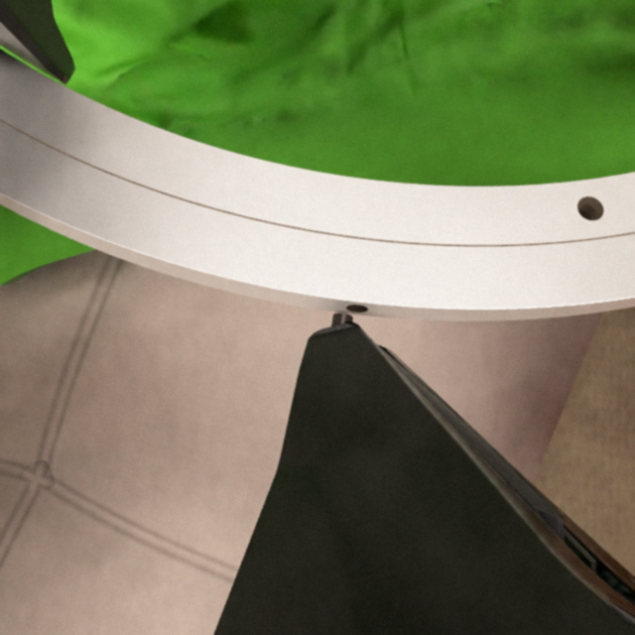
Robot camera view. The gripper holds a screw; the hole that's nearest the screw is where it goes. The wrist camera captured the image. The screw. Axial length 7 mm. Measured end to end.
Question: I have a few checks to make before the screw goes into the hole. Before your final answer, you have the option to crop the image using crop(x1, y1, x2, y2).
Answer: crop(280, 260, 380, 360)
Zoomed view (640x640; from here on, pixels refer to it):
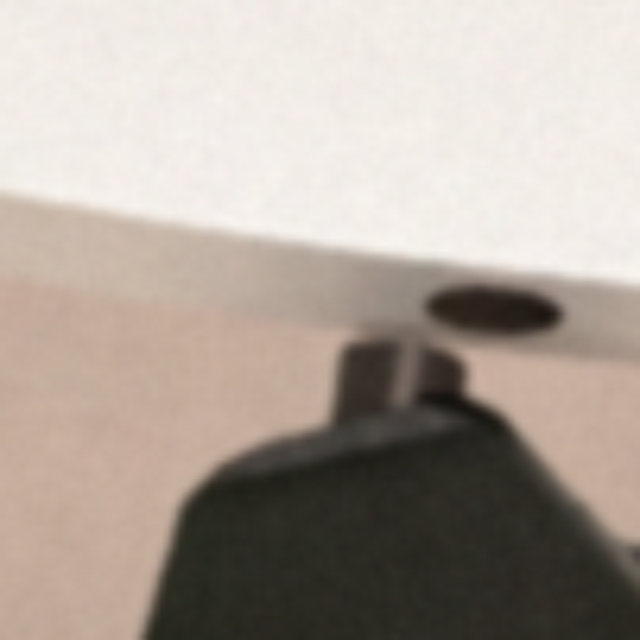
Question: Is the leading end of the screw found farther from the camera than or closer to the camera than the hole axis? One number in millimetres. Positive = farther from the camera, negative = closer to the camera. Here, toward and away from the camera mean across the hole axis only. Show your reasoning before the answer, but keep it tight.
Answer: Leading end at (403, 361), hole at (494, 310)
Gap along the axis ≈ 1.2 mm
Pushed straight in, it lands at (406, 325)
Its miss has a component of 22.3 px farther from the camera
Scale that way ≈ 10.71 px/mm
Offset = 22.3 / 10.71 = 2.1 mm
=> 2.1
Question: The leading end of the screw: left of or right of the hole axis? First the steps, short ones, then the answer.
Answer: Leading end at (403, 361), hole at (494, 310)
Gap along the axis ≈ 1.2 mm
Pushed straight in, it lands at (406, 325)
Its miss has a component of 86.0 px left
Scale that way ≈ 31.3 px/mm
Offset = 86.0 / 31.3 = 2.7 mm
=> Left
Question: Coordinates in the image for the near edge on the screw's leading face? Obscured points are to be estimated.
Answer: (404, 339)
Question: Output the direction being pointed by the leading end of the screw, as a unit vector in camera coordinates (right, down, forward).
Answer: [0.13, -0.94, 0.32]
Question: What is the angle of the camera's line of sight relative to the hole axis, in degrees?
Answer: 70°
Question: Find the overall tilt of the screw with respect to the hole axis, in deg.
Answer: 2°
